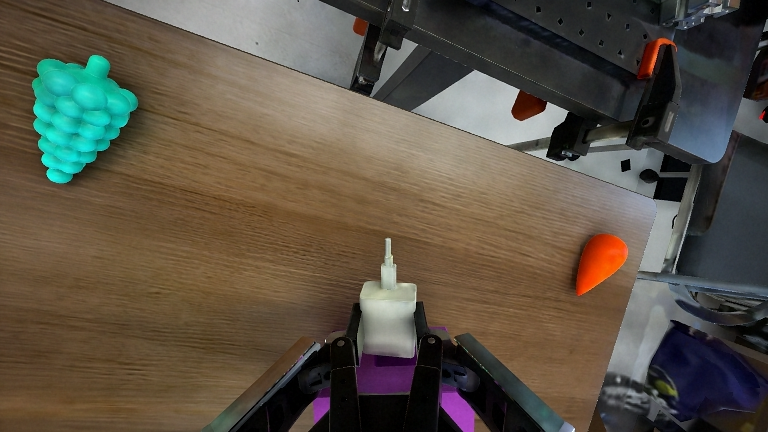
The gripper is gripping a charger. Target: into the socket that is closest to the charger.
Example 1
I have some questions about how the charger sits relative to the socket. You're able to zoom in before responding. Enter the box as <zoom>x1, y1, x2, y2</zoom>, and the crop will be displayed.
<zoom>250, 190, 470, 410</zoom>
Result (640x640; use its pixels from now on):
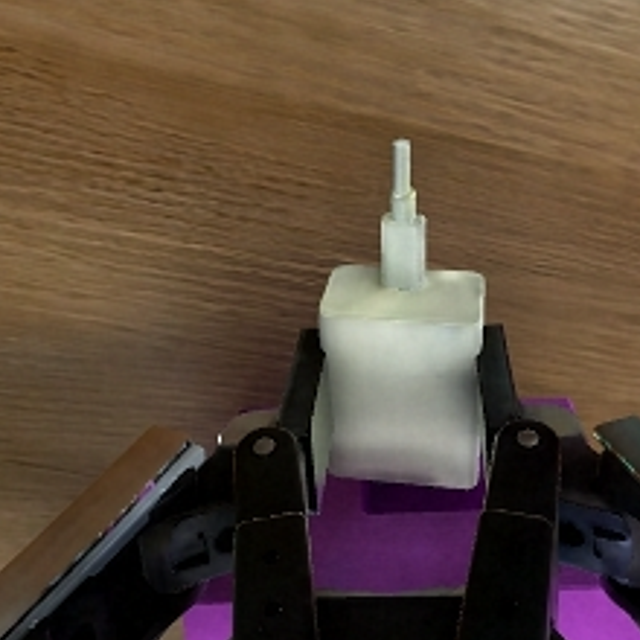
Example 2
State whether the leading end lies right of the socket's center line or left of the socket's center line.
Left
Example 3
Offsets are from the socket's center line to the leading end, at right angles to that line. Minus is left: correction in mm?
7 mm
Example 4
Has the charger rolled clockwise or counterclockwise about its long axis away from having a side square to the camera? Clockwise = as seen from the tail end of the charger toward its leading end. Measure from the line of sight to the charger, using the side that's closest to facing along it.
Clockwise
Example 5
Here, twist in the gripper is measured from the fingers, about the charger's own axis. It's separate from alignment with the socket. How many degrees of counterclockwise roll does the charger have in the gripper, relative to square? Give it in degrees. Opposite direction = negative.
-6
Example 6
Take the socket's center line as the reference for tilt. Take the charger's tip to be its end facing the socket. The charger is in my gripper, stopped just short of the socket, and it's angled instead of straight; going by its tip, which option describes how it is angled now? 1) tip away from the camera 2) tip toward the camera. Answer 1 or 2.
1
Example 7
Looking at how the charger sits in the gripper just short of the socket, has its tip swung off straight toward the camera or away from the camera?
Its tip has swung 13° away from the camera.
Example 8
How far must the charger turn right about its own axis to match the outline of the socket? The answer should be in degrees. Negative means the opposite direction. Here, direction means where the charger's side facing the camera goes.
10
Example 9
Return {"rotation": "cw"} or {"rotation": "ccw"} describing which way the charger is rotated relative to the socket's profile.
{"rotation": "cw"}
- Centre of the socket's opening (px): [434, 484]
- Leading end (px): [406, 478]
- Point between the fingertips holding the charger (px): [402, 356]
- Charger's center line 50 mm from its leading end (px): [403, 316]
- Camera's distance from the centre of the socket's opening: 23.8 cm
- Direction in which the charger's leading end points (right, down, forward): [0.02, 0.93, 0.36]
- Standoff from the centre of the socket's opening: 3 mm
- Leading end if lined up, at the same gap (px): [433, 474]
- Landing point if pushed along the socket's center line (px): [407, 488]
